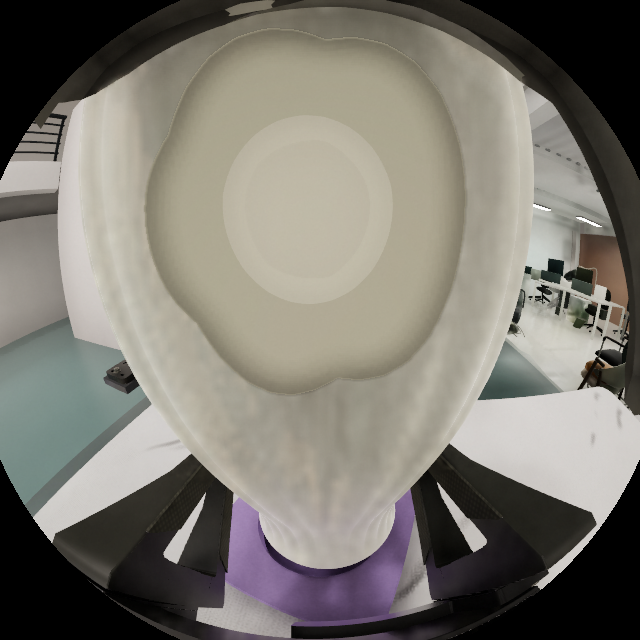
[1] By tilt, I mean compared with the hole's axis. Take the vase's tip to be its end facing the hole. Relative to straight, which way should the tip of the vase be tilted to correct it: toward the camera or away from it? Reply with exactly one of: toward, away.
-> toward
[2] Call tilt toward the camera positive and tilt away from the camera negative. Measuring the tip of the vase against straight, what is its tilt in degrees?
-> -4°
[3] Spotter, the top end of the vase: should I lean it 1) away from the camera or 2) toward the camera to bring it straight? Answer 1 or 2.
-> 1
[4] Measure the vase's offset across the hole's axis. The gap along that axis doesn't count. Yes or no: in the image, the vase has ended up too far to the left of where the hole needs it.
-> No
